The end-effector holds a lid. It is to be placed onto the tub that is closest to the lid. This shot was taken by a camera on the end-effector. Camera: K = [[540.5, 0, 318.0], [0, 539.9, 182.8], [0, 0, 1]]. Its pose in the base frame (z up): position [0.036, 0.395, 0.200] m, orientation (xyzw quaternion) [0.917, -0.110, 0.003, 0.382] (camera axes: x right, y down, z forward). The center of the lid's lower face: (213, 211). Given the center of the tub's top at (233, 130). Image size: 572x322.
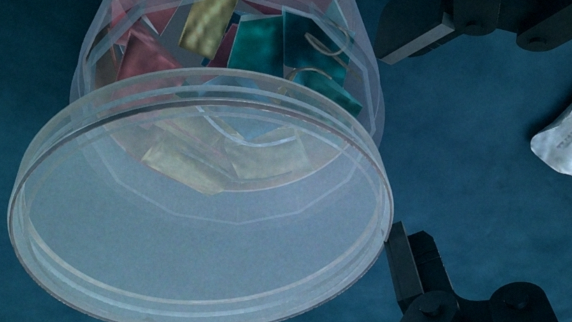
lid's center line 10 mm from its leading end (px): (214, 239)
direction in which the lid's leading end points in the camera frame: [-0.15, -0.74, 0.66]
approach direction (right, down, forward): [-0.09, -0.70, 0.71]
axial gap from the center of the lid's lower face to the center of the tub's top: 30 mm
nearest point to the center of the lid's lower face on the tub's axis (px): (231, 197)
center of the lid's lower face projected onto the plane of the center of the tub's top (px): (217, 143)
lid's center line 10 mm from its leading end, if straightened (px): (211, 238)
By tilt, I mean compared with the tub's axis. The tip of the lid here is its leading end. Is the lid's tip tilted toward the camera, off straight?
Yes.
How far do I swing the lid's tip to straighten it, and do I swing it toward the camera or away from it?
3°, away from the camera
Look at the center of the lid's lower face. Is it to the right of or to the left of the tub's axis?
left
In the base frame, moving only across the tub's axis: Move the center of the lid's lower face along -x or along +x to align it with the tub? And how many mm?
+x, 7 mm
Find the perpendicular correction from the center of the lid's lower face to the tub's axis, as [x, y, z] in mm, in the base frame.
[6.6, 3.8, 0.0]
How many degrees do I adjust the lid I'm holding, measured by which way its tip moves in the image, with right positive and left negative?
4°
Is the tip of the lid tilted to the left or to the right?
The tip is tilted to the left.
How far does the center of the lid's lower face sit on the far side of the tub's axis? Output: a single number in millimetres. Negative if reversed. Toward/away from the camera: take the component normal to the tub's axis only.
6
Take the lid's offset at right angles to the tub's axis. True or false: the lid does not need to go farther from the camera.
True
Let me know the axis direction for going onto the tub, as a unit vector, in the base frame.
[0.00, 0.00, -1.00]
